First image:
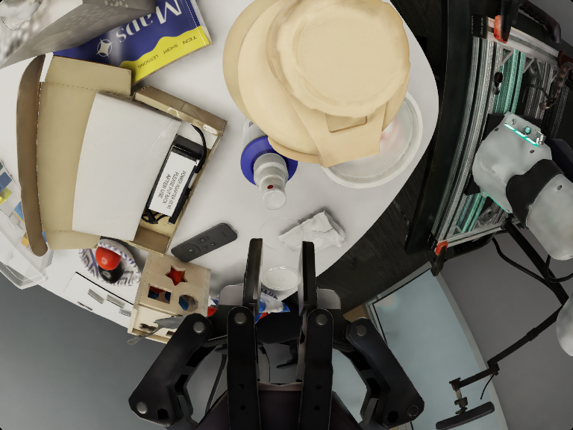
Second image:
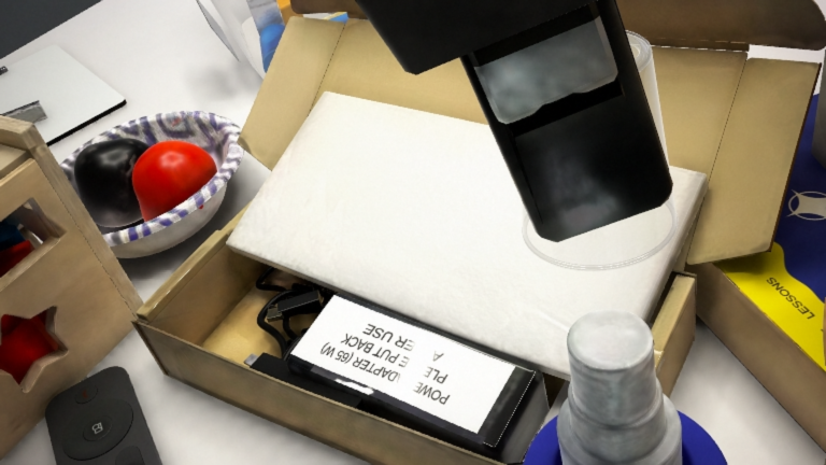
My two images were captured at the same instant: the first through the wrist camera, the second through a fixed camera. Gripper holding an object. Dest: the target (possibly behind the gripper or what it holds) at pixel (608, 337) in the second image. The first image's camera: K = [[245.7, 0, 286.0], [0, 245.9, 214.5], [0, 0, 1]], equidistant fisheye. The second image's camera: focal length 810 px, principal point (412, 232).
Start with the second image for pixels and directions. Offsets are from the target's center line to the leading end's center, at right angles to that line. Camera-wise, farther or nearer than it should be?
Nearer
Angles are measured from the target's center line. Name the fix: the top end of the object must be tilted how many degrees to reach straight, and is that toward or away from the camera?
6 degrees toward the camera
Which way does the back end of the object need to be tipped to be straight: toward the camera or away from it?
The back end needs to be tipped toward the camera.
